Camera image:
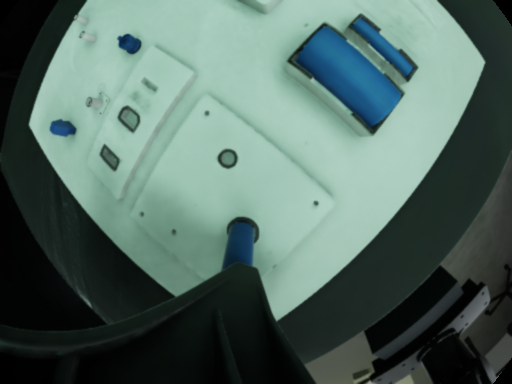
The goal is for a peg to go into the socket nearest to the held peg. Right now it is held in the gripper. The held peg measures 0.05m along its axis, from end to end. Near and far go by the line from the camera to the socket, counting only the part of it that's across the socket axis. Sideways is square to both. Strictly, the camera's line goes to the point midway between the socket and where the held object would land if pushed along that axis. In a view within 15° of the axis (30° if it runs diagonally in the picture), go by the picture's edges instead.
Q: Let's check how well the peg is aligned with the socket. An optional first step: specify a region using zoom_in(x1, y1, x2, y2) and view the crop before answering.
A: zoom_in(190, 170, 290, 270)
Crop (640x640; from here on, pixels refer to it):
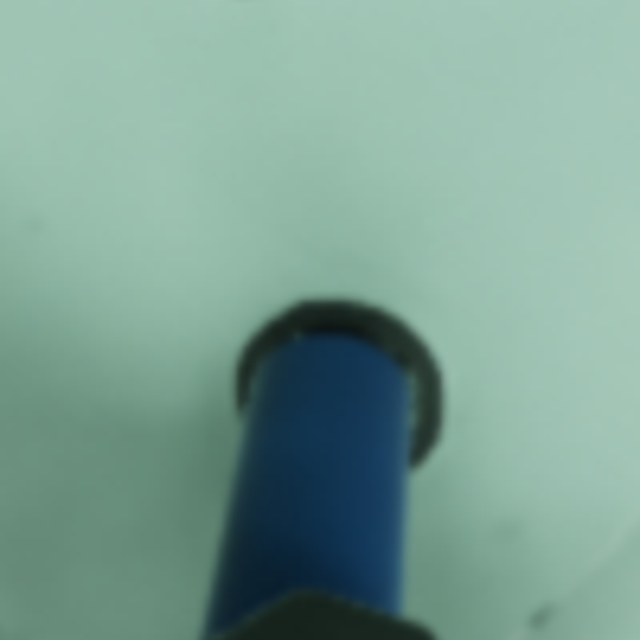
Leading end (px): (331, 393)
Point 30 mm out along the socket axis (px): (286, 538)
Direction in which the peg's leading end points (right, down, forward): [0.02, -0.46, 0.89]
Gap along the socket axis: 0.008 m
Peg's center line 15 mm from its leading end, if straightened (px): (304, 460)
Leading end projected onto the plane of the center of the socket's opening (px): (343, 362)
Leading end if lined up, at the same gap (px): (328, 429)
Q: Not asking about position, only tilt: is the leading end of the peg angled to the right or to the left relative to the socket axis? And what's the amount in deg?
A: 9.1° left
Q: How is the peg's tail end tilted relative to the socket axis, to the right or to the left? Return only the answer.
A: Right
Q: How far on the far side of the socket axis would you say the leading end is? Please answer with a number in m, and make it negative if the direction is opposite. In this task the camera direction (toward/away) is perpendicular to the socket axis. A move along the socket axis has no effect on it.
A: -0.004
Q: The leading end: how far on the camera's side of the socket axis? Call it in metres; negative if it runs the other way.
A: 0.004
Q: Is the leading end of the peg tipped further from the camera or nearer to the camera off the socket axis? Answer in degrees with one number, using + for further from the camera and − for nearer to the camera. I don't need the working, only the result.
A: -11.8
